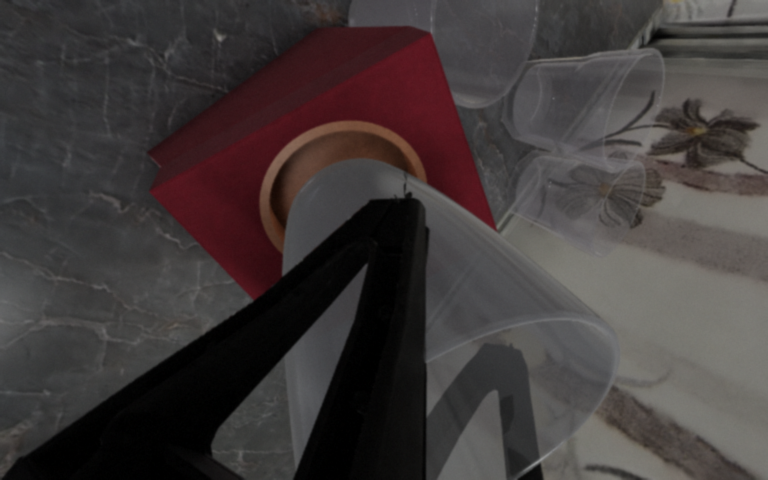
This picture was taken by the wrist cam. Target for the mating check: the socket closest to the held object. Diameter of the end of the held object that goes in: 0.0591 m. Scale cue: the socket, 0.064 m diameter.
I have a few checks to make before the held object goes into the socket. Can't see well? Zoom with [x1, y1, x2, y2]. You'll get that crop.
[110, 10, 550, 450]
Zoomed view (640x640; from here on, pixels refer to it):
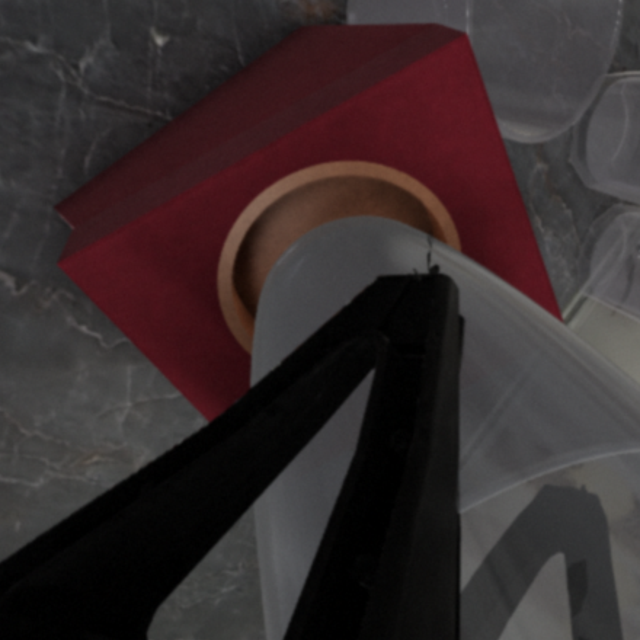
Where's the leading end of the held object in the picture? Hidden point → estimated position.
(352, 300)
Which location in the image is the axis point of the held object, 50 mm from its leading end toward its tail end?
(418, 420)
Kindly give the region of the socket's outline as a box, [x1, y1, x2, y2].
[232, 175, 449, 373]
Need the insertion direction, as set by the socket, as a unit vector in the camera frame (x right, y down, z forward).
[-0.26, -0.53, 0.81]
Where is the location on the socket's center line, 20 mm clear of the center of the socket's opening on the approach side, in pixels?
(360, 318)
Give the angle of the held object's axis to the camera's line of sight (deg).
35.8°
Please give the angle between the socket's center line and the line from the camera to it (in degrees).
29.5°
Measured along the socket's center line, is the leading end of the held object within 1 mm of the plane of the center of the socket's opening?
no
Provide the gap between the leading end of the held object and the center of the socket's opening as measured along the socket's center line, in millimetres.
8.8 mm
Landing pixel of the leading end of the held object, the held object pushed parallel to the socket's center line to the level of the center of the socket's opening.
(346, 286)
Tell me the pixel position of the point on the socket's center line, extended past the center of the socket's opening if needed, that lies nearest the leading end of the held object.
(351, 298)
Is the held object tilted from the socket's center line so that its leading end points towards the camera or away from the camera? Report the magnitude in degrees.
towards, 4.4°
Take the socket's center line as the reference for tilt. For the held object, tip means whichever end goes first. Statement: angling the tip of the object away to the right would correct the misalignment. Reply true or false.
true
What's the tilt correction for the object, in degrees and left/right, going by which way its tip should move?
3.7° right
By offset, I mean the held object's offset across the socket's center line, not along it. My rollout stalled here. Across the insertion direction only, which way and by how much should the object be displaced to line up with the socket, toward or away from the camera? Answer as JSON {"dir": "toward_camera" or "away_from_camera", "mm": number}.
{"dir": "toward_camera", "mm": 0.8}
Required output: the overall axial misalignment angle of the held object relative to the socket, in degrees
5.7°
